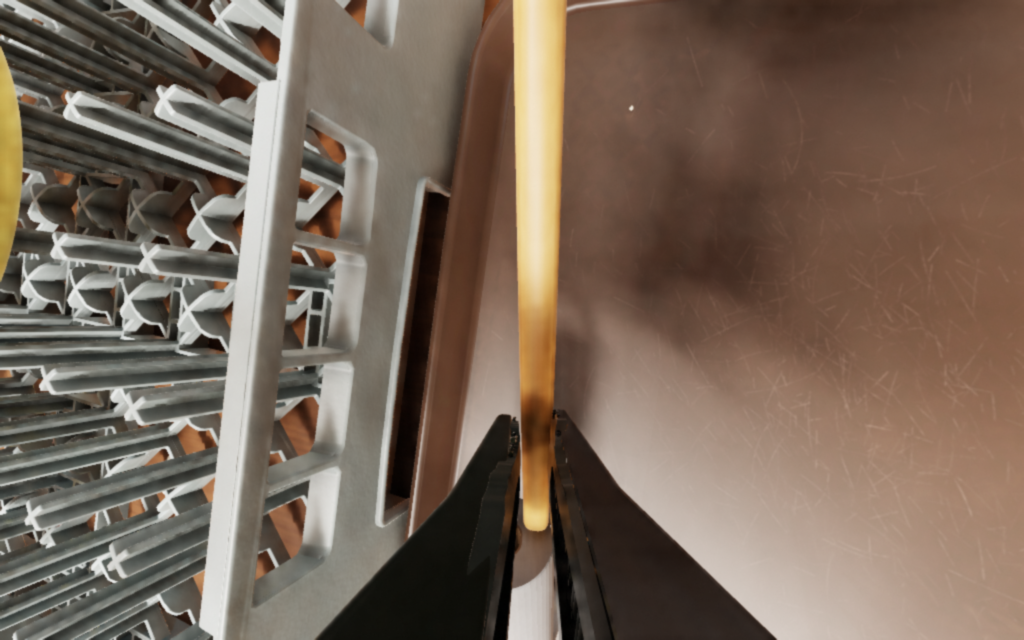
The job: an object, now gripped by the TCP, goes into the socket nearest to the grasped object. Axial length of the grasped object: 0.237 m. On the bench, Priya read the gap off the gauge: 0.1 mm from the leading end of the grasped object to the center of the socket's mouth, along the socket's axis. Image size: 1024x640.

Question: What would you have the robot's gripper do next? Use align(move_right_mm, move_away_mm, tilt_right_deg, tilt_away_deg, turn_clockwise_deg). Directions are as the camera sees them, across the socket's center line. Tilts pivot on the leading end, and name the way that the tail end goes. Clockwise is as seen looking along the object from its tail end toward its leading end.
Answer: align(-9.4, -4.4, -1, 1, 0)
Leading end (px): x=536, y=521
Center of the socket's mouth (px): x=503, y=538
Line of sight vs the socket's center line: 34°
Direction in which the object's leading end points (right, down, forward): [0.02, 0.86, 0.51]
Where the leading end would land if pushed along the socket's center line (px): x=536, y=521
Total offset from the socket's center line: 1.04 cm
